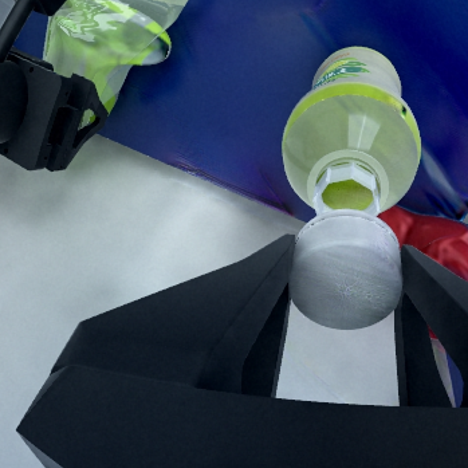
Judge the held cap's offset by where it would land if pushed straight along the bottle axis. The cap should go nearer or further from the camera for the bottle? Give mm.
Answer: Further, 2 mm.
